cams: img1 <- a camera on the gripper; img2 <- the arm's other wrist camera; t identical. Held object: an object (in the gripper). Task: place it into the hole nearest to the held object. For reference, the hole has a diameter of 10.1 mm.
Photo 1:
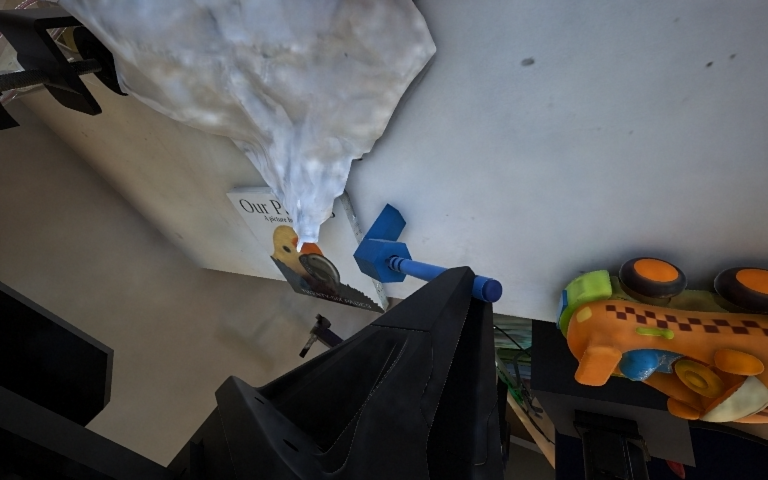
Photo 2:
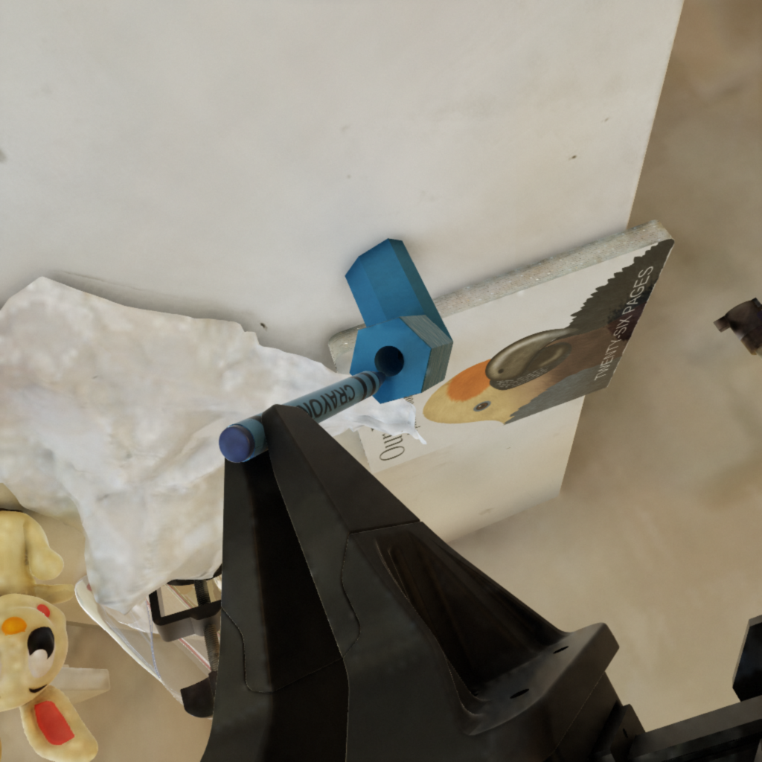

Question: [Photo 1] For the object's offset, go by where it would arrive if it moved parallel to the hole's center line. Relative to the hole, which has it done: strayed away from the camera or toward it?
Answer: toward
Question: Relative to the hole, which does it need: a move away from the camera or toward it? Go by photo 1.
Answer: away
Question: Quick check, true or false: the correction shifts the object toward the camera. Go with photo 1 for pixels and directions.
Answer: False
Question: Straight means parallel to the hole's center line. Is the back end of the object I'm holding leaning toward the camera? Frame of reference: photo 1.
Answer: Yes.
